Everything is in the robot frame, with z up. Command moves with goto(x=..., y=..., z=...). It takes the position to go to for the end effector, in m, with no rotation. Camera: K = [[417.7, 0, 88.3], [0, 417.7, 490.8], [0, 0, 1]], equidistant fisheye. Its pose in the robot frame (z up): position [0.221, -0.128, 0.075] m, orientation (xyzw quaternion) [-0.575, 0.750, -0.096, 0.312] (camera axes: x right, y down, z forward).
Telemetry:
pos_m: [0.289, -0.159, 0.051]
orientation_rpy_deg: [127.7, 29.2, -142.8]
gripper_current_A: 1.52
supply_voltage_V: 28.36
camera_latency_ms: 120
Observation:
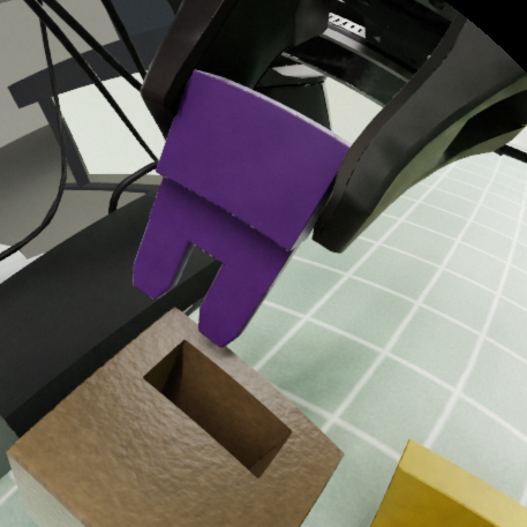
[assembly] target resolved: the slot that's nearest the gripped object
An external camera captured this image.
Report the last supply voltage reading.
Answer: 28.36 V
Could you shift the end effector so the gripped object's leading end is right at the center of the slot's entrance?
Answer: goto(x=0.271, y=-0.160, z=0.040)
